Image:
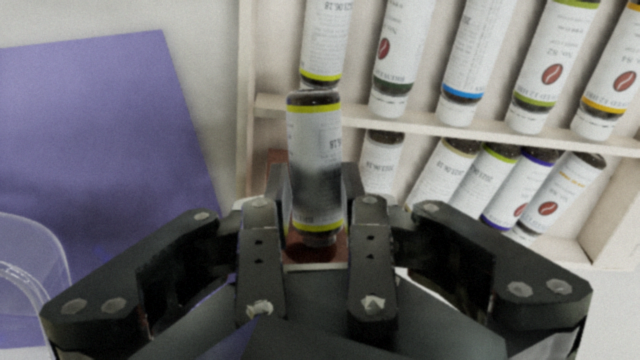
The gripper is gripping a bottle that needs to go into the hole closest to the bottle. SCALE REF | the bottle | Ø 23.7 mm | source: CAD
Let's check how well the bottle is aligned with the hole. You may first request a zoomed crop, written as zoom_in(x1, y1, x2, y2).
zoom_in(160, 60, 430, 330)
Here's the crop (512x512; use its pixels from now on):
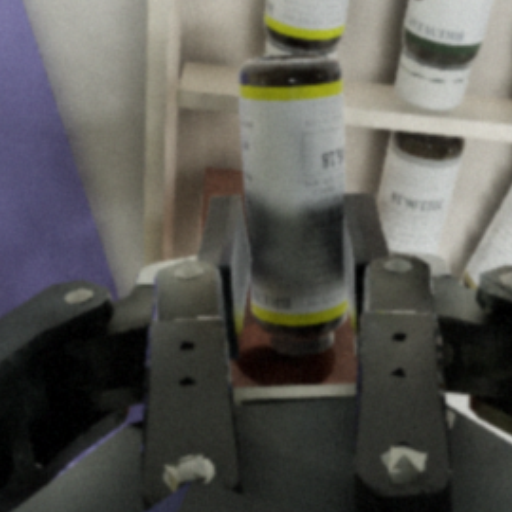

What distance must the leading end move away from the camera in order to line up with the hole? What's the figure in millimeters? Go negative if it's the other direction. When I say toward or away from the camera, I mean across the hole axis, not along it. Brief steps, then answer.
Leading end at [301, 341], hole at [284, 353]
Gap along the axis ≈ 6.0 mm
Pushed straight in, it lands at [298, 359]
Its miss has a component of 3.3 px closer to the camera
Scale that way ≈ 2.68 px/mm
Offset = 3.3 / 2.68 = 1.2 mm
=> 1.2

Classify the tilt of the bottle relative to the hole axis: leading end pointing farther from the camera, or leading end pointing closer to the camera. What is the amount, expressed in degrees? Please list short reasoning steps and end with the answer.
If it were straight, the bottle would be seen about 49° from end-on
It's seen about 65° from end-on
Its back end leans 65 - 49 = 16° farther from the camera, so its leading end points closer to the camera
=> Closer, 16°

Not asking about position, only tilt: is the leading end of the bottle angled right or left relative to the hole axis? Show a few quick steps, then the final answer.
Leading end at [301, 341]
50 mm back along its center line: [293, 142]
If it were straight, that would be at [333, 166]
The difference has a component of 44.8 px left
At about 4.49 px/mm, that's 44.8 / 4.49 = 10.0 mm
Its back end leans asin(10.0 / 50) = 12° that way, so its leading end points right
=> Right

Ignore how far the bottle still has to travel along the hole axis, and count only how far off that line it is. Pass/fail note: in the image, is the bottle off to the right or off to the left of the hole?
Off to the right

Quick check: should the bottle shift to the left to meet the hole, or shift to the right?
It should shift to the left.

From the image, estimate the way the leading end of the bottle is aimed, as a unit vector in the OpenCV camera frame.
[0.04, 0.95, 0.30]
